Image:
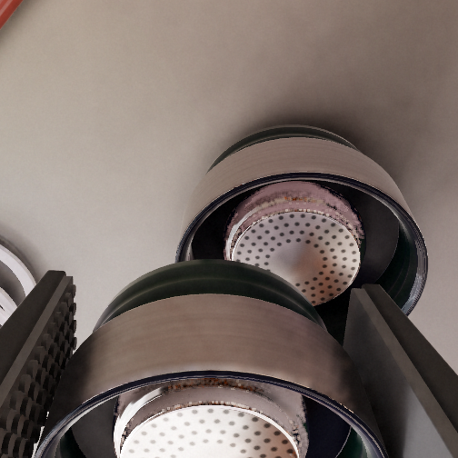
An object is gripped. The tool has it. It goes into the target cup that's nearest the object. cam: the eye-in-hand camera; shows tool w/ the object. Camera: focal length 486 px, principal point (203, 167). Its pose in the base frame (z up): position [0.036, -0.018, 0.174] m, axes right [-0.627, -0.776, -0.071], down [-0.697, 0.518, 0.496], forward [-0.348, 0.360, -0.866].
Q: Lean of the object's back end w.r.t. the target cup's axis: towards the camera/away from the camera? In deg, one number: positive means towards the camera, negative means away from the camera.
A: +5
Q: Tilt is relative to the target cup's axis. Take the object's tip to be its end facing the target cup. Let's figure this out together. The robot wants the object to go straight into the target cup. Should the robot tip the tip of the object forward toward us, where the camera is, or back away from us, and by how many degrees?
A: Forward toward us, 5 degrees.
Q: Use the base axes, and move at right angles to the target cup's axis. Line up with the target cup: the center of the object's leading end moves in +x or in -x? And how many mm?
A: -x, 5.9 mm
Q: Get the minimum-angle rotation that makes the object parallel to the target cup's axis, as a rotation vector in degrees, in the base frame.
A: [-6, -2, 0]
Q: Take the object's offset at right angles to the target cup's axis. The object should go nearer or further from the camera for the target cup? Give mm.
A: Nearer, 9.4 mm.
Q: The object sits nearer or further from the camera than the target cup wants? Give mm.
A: Further, 9.4 mm.
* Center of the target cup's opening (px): (297, 279)
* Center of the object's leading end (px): (209, 353)
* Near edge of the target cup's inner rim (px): (301, 178)
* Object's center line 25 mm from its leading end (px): (210, 444)
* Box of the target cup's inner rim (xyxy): [181, 178, 421, 359]
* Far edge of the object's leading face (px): (216, 432)
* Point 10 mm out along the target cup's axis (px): (301, 307)
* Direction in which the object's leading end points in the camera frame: [0.01, -0.42, 0.91]
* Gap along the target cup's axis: 17.0 mm
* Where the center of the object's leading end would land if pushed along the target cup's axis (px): (213, 304)
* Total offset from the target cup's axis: 25.6 mm
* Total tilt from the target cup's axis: 6 degrees
